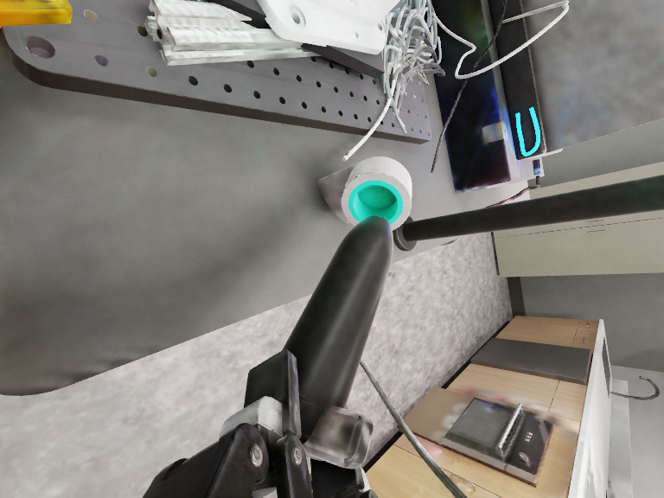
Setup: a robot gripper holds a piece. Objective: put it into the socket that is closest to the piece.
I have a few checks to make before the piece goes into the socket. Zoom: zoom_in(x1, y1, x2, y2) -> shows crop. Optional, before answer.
zoom_in(210, 50, 510, 350)
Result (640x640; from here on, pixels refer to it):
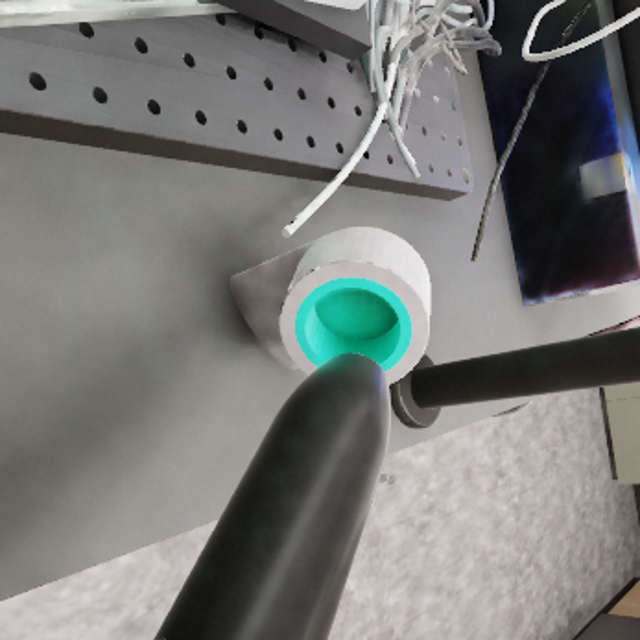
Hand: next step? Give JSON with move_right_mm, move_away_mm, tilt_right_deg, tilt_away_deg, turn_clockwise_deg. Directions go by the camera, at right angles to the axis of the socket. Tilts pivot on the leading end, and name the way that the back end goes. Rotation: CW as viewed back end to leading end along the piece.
{"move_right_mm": -4.8, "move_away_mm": -3.2, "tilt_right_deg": 8, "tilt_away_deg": -5, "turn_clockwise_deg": 0}
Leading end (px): (355, 378)
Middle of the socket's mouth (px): (351, 331)
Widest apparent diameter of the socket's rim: 96 px
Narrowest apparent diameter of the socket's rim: 83 px
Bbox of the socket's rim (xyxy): [304, 287, 400, 370]
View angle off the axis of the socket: 31°
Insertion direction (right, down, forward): [0.23, -0.63, 0.74]
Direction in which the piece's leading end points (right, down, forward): [0.37, -0.66, 0.65]
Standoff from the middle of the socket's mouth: 26.9 mm
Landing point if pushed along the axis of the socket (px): (362, 340)
